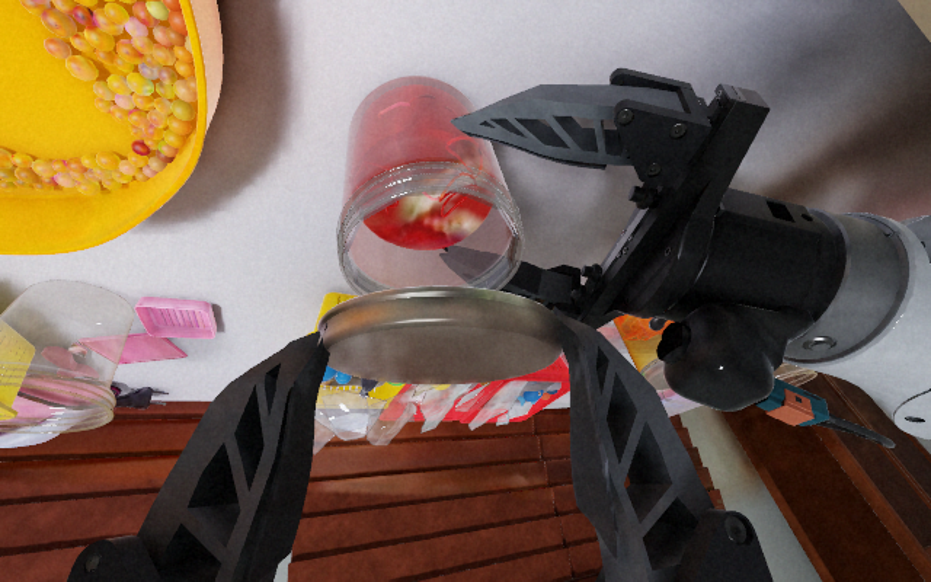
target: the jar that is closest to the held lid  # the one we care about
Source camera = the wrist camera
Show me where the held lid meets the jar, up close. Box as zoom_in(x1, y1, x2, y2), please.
zoom_in(210, 60, 590, 440)
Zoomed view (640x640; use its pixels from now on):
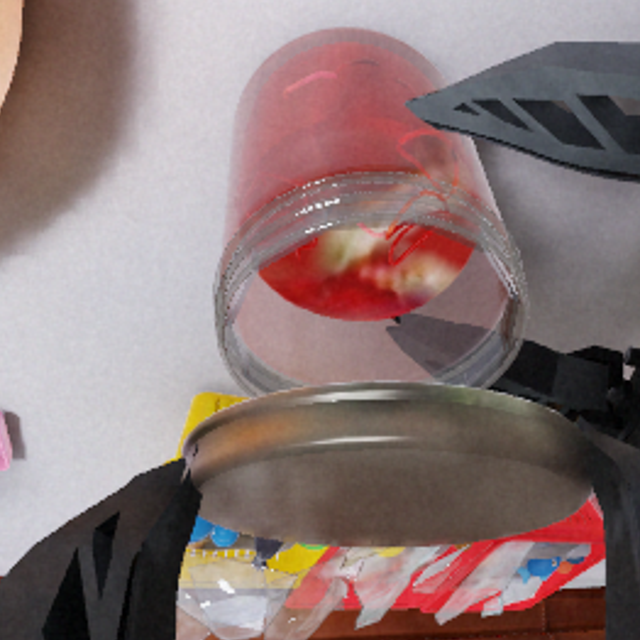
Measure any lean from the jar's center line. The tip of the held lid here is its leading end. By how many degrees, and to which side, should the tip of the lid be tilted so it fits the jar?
8° to the left
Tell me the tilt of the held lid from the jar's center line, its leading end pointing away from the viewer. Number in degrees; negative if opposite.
-11
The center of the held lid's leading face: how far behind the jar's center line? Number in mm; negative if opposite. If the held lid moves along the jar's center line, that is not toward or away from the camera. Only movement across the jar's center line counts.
-4.7
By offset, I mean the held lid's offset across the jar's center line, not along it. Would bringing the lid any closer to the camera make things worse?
Yes
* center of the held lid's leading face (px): (391, 466)
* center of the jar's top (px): (379, 345)
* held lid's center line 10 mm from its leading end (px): (390, 512)
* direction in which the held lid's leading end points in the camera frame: [-0.02, -0.90, 0.43]
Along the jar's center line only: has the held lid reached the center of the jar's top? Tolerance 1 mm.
no
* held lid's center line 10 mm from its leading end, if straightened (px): (396, 508)
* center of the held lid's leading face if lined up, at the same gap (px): (397, 476)
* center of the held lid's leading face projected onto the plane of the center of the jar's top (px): (373, 334)
